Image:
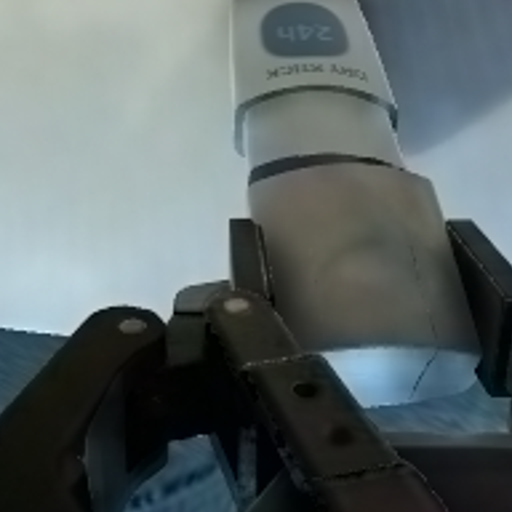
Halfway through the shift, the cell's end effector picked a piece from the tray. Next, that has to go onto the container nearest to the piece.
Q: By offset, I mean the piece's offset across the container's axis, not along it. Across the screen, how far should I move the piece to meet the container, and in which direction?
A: 1.8 mm to the left
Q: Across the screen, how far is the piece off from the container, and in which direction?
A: 1.8 mm to the right
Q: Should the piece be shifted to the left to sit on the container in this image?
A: Yes
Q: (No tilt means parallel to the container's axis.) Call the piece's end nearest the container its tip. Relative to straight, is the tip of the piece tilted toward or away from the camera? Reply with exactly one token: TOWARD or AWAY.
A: TOWARD
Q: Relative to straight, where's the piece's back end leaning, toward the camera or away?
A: It's leaning away from the camera.
